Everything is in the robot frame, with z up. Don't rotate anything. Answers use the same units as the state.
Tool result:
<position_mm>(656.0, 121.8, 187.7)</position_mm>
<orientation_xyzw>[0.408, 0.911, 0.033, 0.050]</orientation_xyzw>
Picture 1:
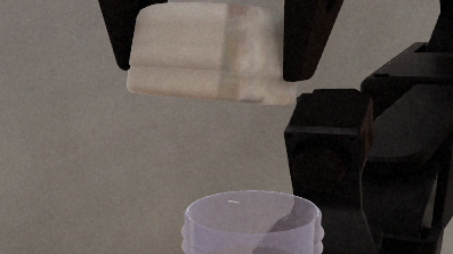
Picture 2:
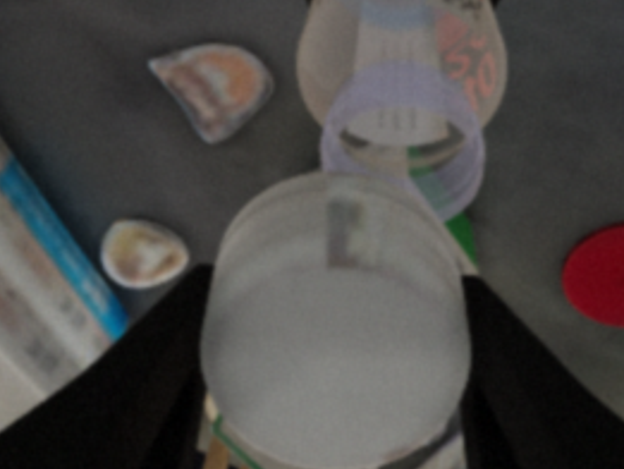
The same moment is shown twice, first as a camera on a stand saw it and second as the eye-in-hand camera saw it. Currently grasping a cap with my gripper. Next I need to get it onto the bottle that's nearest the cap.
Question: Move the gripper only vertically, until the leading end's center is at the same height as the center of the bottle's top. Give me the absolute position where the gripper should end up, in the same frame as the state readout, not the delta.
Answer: (656.0, 121.8, 159.1)
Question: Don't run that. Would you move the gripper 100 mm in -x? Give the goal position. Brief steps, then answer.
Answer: Now at (656.0, 121.8, 187.7)
Move by (-100.0, 0.0, 0.0)
x: 656.0 - 100.0 = 556.0
y: 121.8 + 0.0 = 121.8
z: 187.7 + 0.0 = 187.7
Answer: (556.0, 121.8, 187.7)
